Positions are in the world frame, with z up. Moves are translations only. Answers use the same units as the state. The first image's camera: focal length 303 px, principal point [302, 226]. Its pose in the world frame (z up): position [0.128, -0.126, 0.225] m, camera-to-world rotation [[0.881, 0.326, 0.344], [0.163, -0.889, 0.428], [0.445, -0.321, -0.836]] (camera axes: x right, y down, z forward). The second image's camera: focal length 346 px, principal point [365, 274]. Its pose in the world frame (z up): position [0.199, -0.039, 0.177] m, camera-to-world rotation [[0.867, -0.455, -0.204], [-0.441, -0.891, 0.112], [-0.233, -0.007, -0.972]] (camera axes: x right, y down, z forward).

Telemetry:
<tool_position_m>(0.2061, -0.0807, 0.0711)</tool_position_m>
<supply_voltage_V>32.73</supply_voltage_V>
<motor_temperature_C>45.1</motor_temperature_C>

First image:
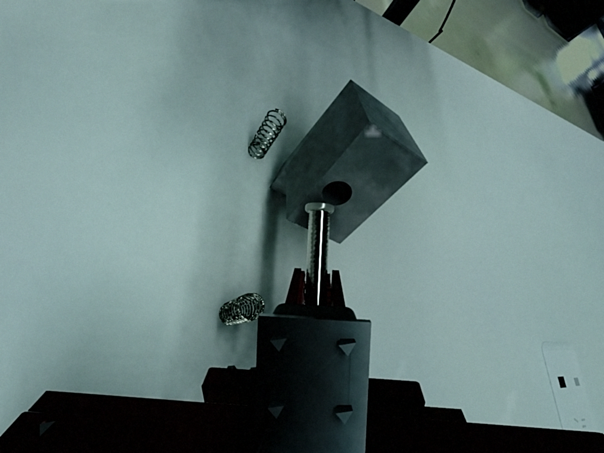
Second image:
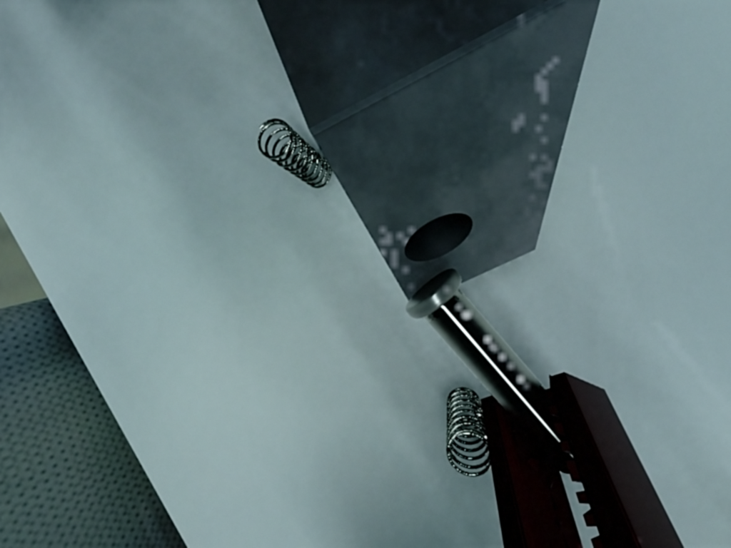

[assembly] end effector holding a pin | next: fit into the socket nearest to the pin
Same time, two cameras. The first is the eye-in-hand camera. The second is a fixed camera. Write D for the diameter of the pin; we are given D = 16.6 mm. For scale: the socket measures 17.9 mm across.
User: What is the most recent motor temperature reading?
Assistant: 45.1 C
